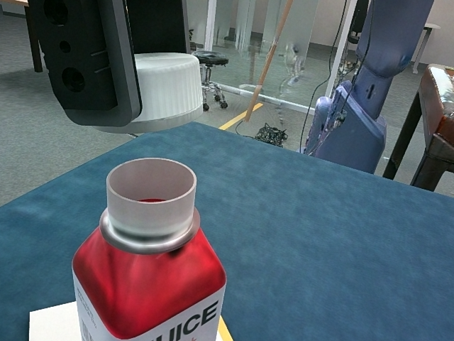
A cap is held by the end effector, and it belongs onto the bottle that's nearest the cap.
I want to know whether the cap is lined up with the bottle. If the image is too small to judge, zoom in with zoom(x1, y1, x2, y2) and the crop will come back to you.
zoom(0, 0, 260, 260)
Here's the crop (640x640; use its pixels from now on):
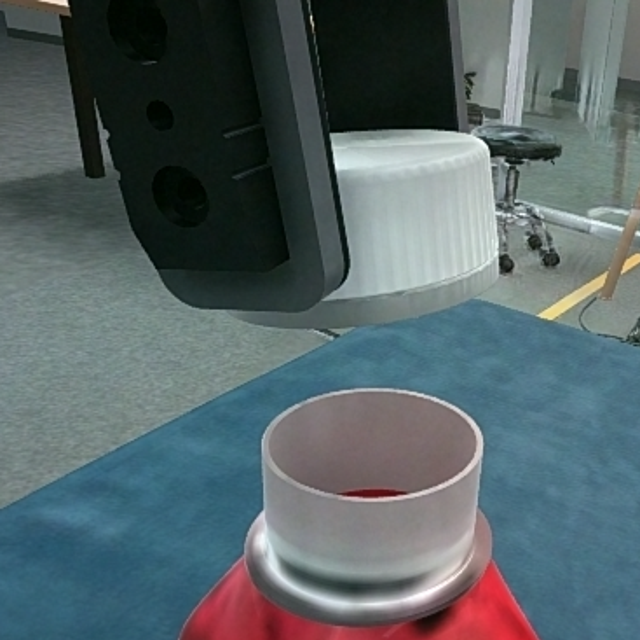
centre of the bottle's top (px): (375, 437)
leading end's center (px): (364, 283)
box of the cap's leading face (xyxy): [221, 247, 499, 330]
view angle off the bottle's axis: 58.0 degrees
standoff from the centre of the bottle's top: 23.7 mm
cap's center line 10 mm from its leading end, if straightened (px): (364, 218)
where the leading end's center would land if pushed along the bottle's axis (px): (363, 418)

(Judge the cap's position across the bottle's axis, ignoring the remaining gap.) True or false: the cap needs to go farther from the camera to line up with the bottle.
False

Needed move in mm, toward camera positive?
6.2 mm

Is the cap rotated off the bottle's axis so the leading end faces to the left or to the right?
right

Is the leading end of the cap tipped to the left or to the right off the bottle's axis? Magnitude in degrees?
8.8 degrees right

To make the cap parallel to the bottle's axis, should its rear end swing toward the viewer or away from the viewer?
toward

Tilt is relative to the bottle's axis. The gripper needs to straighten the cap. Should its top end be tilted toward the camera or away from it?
toward
